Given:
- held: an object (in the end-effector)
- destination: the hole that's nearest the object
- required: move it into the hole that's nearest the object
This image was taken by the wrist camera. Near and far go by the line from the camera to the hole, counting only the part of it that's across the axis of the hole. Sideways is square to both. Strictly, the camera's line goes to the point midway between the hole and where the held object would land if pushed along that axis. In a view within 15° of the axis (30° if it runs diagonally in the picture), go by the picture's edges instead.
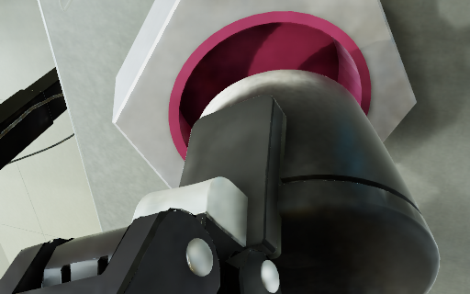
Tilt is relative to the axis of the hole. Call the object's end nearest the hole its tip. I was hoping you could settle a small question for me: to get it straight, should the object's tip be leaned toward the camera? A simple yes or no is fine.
No
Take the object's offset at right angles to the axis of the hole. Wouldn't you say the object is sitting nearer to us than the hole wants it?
No
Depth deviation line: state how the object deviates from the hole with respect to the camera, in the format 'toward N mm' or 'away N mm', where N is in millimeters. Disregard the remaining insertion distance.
away 3.4 mm
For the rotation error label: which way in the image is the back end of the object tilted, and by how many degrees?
Left, 9°
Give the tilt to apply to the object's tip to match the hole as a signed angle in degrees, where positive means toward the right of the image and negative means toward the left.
-9°
